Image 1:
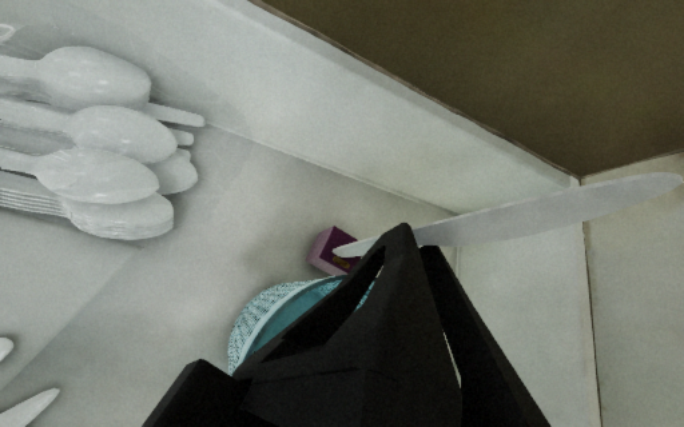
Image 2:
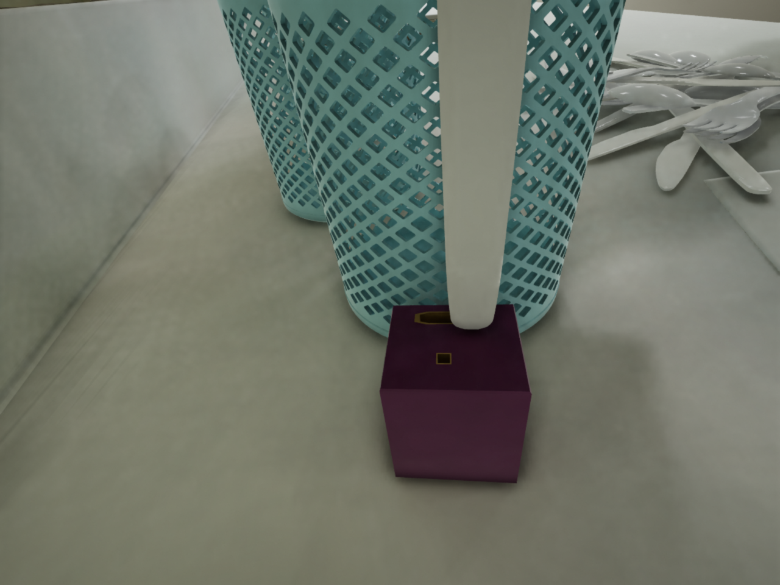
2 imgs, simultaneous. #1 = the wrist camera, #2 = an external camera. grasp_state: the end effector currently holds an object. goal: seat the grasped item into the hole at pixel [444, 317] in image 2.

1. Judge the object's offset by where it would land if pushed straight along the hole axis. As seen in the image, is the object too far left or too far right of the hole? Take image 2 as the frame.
Too far right

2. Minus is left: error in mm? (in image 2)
6.3 mm

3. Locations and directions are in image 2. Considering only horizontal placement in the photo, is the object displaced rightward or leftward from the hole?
It's displaced rightward.

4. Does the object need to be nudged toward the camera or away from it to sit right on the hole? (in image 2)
Away from it

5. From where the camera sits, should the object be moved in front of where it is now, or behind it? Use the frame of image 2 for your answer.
behind

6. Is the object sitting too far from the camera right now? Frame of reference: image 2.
No
